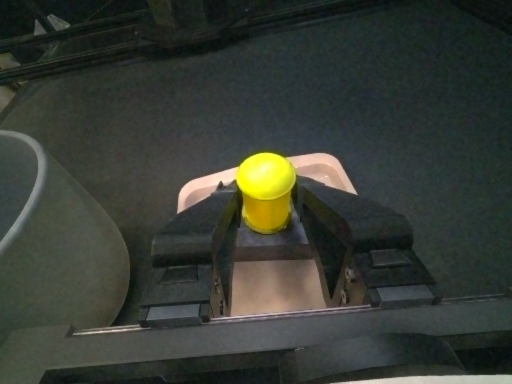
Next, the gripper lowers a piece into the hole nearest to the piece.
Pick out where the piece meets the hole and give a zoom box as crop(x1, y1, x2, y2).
crop(240, 140, 360, 260)
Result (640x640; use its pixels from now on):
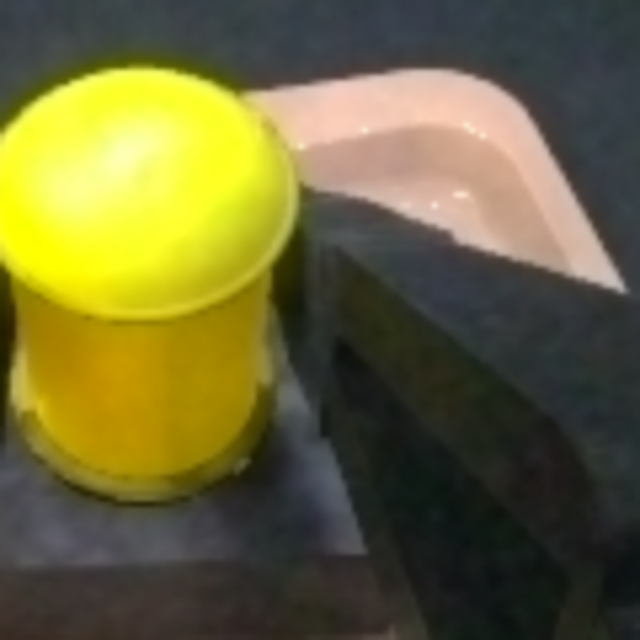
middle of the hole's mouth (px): (145, 386)
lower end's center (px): (143, 382)
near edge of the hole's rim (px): (166, 504)
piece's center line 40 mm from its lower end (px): (138, 192)
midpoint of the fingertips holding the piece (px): (132, 210)
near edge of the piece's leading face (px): (164, 502)
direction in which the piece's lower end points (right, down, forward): [0.05, 0.57, 0.82]
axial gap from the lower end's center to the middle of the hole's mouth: 4.5 mm
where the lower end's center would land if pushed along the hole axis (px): (146, 399)
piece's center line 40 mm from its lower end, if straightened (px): (108, 187)
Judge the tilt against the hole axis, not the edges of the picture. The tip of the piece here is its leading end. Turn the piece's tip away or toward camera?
toward
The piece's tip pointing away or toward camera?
away
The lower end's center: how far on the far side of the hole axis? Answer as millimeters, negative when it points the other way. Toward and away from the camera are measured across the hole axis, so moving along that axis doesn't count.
-2.0
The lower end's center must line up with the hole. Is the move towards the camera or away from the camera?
away
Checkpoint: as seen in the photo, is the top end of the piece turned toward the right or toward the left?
right
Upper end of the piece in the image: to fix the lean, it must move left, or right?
left
